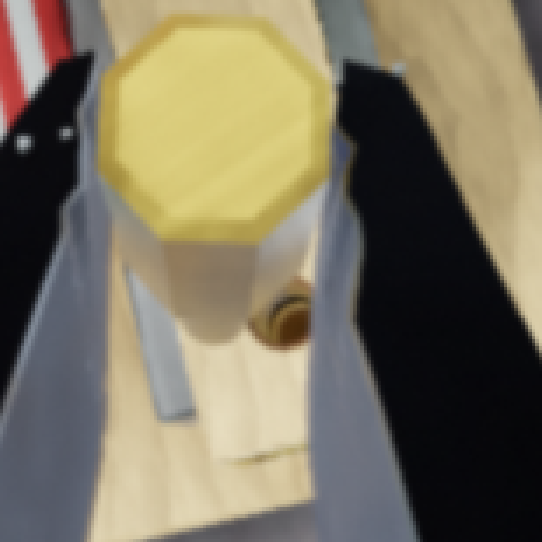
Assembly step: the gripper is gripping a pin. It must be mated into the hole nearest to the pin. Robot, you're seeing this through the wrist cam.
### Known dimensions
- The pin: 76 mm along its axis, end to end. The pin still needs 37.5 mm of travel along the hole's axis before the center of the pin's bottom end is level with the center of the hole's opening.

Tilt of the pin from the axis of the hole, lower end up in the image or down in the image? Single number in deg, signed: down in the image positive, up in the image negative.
3
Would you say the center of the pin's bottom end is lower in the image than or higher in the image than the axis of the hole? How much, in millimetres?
2.5 mm lower
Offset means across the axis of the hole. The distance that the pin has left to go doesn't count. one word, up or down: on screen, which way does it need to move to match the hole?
up
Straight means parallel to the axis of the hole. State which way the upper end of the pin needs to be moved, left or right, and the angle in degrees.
Left, 5 degrees
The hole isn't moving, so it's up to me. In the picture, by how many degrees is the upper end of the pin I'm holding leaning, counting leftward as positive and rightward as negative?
-5°
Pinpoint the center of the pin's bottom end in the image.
(214, 311)
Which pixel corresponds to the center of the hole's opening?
(283, 310)
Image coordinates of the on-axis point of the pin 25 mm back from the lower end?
(214, 268)
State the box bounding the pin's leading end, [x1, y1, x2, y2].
[179, 275, 250, 346]
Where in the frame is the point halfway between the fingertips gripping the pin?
(216, 125)
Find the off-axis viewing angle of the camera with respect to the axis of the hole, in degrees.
5
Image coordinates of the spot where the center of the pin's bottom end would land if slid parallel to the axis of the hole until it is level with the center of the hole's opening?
(249, 336)
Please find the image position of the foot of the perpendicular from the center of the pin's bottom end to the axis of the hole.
(255, 280)
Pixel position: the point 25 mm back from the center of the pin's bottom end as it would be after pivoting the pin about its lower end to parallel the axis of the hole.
(182, 287)
